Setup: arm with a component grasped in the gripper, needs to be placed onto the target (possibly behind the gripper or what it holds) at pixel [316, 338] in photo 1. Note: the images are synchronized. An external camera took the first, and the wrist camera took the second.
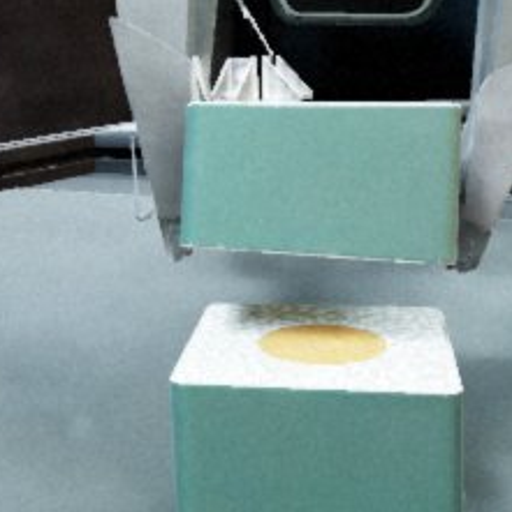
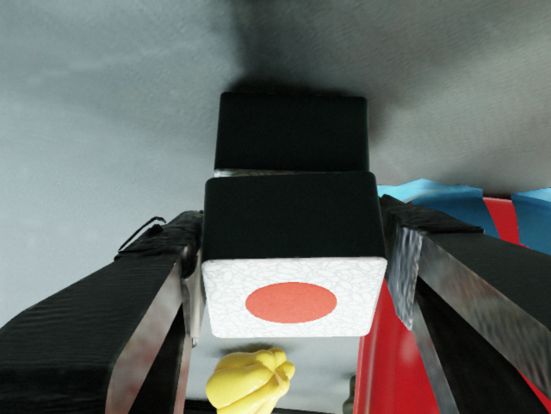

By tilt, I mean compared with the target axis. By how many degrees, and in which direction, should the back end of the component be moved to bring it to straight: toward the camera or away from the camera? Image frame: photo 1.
11°, toward the camera

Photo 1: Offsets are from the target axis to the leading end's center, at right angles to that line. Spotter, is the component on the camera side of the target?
No

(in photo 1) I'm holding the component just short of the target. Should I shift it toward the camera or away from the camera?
I should shift it toward the camera.

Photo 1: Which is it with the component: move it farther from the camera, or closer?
Move it closer to the camera, 12 mm.

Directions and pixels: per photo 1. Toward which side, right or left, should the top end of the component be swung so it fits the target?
left

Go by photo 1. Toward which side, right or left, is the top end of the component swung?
right
